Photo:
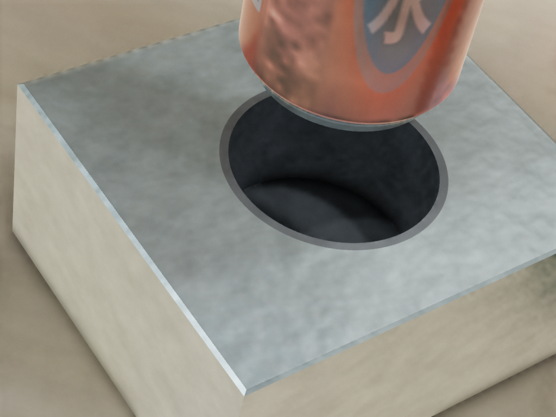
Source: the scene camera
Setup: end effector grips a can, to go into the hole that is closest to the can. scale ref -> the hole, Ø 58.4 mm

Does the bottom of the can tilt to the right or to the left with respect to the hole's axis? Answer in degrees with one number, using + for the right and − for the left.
1

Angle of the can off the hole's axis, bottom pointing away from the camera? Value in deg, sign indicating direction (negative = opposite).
0

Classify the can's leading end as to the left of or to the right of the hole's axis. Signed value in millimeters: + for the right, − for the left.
-3.9

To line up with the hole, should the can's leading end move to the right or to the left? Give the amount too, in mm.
3.9 mm right
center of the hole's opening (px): (334, 161)
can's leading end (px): (345, 66)
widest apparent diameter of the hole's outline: 215 px
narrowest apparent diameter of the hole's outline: 149 px
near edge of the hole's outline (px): (314, 237)
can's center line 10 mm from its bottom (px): (352, 36)
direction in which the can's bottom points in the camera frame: [-0.15, 0.67, 0.72]
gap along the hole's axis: 33.1 mm
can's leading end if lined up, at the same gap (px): (359, 71)
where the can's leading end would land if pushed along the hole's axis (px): (320, 157)
